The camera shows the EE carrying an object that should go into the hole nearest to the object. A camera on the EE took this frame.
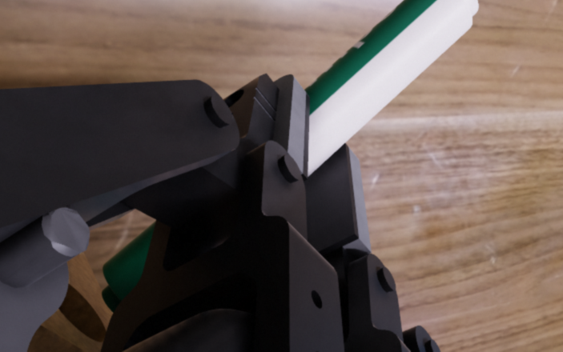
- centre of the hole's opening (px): (76, 307)
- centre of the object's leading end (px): (115, 306)
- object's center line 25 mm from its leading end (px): (194, 234)
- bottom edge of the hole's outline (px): (105, 340)
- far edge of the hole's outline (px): (86, 300)
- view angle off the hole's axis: 74°
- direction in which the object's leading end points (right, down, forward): [-0.74, 0.67, -0.07]
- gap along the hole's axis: 6.7 mm
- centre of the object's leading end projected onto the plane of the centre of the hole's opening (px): (93, 325)
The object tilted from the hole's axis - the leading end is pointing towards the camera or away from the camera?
away
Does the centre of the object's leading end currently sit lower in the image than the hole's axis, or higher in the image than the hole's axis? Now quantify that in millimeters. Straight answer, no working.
5.8 mm lower
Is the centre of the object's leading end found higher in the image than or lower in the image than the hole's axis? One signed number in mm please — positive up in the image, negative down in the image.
-5.8
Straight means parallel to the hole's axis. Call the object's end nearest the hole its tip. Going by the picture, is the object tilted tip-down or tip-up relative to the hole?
tip-down
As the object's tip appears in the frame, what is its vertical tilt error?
Tip tilted down
